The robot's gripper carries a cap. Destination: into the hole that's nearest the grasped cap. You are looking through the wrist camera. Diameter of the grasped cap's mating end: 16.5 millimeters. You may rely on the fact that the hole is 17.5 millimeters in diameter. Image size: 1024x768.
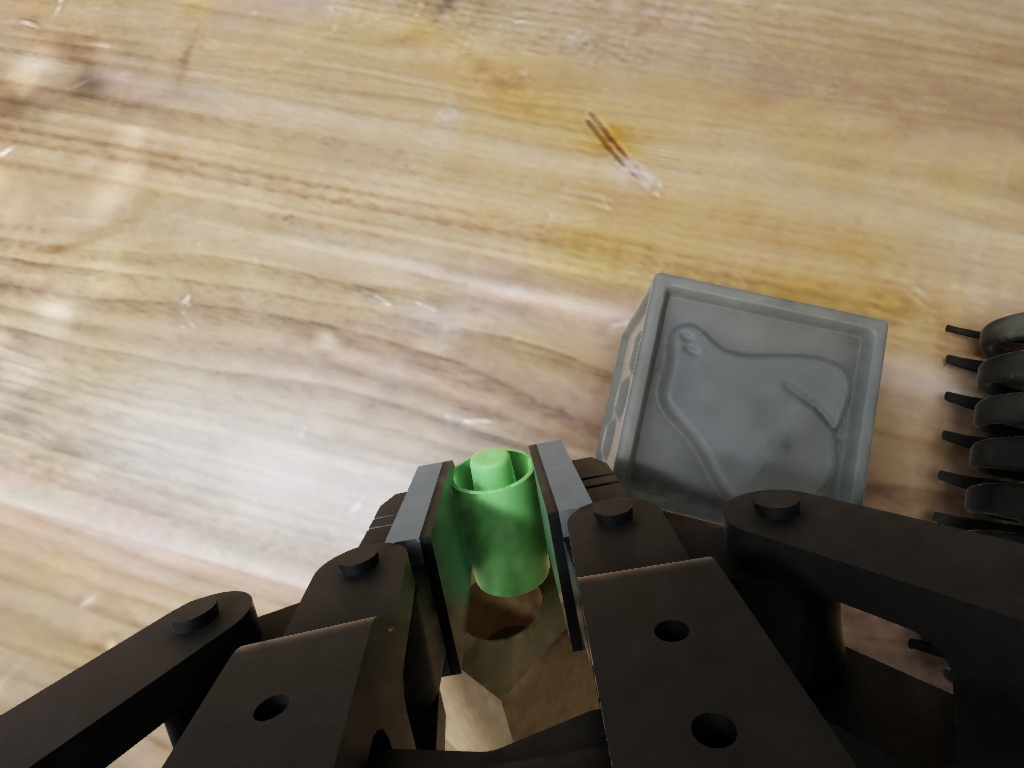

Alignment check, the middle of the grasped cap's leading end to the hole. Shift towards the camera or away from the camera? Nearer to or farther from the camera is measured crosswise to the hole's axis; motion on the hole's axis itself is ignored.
towards

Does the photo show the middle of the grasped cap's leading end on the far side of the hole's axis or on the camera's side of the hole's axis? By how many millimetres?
4 mm to the far side

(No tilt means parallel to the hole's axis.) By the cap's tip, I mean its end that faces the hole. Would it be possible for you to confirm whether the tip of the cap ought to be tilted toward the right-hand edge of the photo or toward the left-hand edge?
It ought to be tilted toward the right-hand edge.

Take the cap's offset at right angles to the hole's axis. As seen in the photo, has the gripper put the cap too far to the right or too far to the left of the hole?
It has put it too far to the right.

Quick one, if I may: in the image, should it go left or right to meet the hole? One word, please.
left

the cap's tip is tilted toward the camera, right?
yes

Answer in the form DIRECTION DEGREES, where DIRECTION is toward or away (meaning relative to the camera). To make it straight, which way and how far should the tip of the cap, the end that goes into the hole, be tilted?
away 4
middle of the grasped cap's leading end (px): (512, 570)
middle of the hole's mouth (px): (499, 603)
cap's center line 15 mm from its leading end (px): (500, 509)
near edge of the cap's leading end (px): (520, 595)
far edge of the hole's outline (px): (492, 574)
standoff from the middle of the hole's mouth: 4 mm
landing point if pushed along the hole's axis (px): (516, 584)
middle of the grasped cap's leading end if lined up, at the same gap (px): (495, 590)
